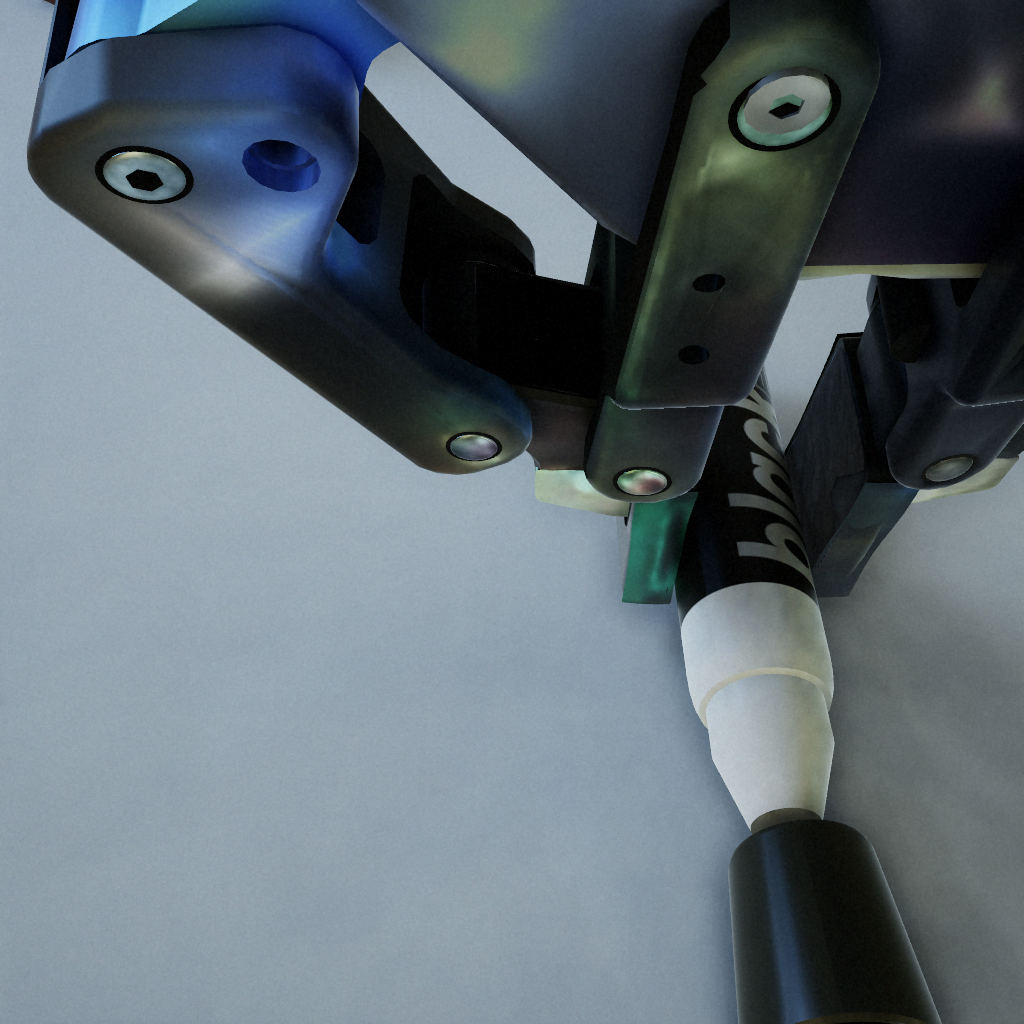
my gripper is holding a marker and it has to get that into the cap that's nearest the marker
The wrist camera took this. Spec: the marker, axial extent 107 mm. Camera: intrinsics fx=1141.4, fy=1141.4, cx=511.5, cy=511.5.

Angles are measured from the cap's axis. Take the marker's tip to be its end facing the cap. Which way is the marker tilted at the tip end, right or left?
Left
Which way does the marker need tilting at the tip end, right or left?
Right
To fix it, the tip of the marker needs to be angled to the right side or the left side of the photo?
It needs to be angled to the right side.
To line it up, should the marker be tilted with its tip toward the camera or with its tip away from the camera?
Tilt it 4° with its tip toward the camera.
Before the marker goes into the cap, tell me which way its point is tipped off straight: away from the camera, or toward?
Away
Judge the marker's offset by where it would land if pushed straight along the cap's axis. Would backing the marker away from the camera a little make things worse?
No
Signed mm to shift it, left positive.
-0.7 mm
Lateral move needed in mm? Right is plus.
0.7 mm
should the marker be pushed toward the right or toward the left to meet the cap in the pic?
toward the right
